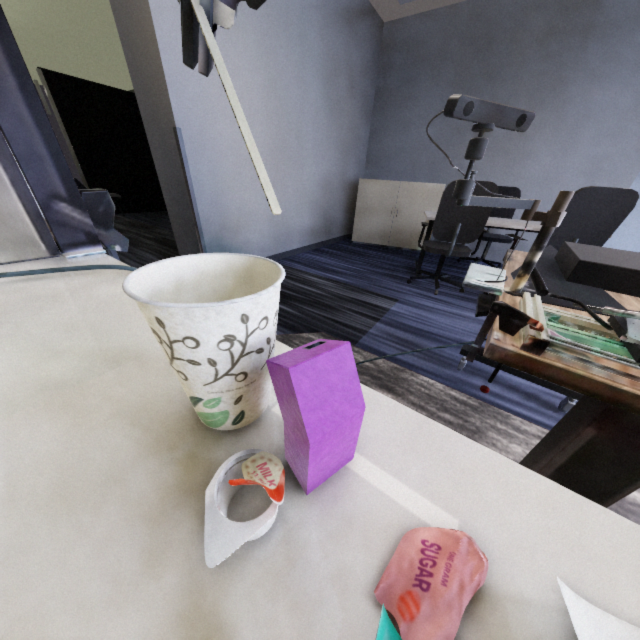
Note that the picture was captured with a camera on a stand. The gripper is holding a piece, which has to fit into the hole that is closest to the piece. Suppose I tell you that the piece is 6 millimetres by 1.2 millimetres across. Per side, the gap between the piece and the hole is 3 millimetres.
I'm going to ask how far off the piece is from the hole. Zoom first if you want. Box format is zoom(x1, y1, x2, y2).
zoom(150, 90, 420, 360)
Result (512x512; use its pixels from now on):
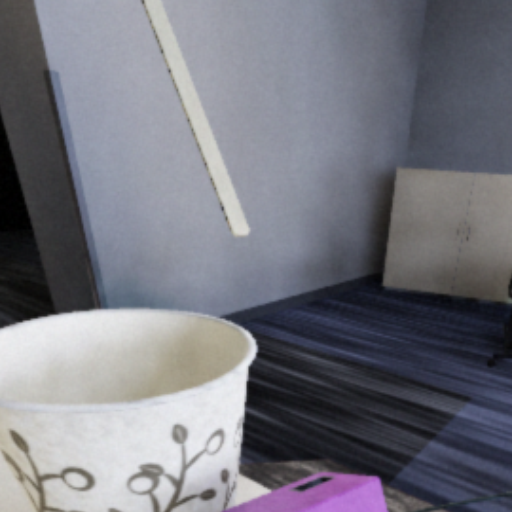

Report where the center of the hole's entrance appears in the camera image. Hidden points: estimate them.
[312, 483]

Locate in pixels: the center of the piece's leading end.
[242, 235]

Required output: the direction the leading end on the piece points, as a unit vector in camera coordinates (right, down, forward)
[0.36, 0.93, -0.03]

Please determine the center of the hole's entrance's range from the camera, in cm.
14.5 cm

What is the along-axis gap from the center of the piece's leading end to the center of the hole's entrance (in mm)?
79.0 mm

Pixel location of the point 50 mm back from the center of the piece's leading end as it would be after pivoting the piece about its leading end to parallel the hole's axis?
[194, 56]

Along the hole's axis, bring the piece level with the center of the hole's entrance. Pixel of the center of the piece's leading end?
[308, 485]

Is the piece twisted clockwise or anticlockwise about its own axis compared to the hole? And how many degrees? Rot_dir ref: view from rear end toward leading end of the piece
Hard to tell from this view: somewhere between 20 deg clockwise and 25 deg anticlockwise. I'd look again from closer, or from another side.

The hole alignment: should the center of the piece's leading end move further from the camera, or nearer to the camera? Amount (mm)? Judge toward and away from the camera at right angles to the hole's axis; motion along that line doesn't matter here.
Hard to tell from this view: somewhere between 1.0 mm nearer and 10.0 mm further. A closer look or another angle would help.

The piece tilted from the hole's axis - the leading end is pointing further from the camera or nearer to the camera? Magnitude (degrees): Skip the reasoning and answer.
Nearer, 10 deg

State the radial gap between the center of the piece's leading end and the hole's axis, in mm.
1.6 mm

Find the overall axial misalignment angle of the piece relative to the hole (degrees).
11 deg
